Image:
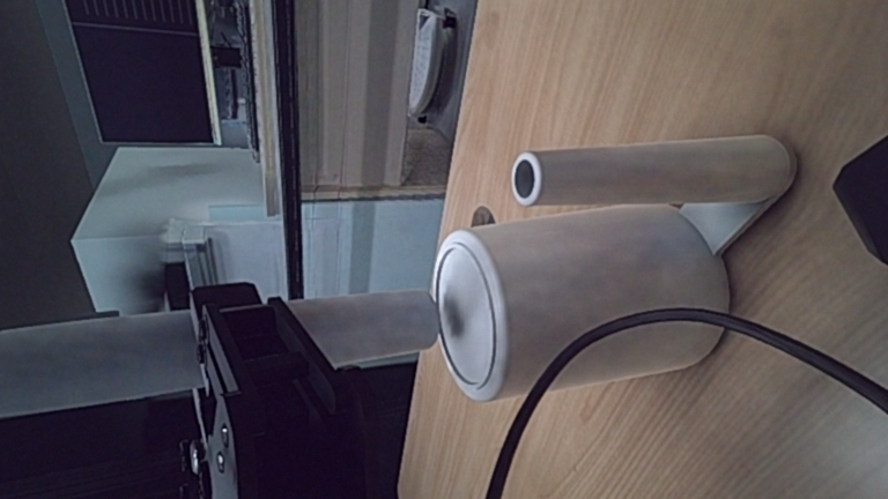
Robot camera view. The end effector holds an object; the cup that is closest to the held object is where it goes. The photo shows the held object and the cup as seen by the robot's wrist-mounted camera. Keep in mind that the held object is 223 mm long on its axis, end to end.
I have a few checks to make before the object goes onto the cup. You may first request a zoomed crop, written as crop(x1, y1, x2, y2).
crop(310, 180, 610, 480)
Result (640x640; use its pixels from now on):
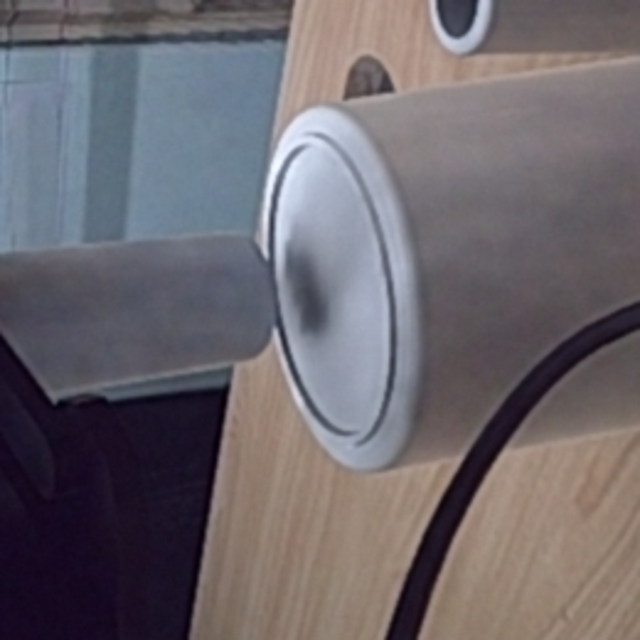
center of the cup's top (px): (325, 286)
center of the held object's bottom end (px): (246, 295)
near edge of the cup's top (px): (410, 275)
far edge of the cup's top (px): (266, 294)
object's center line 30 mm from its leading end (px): (93, 314)
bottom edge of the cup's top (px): (352, 474)
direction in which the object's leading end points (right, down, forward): [0.85, -0.03, 0.52]
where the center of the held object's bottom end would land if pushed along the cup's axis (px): (299, 287)

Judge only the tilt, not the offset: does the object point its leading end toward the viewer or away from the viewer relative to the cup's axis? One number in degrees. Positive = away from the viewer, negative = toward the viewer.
10

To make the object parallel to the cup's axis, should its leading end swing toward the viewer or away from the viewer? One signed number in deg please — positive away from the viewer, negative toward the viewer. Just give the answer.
-10

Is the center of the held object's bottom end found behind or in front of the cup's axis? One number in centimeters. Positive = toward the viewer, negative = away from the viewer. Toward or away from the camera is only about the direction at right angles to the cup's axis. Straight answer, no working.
-1.32
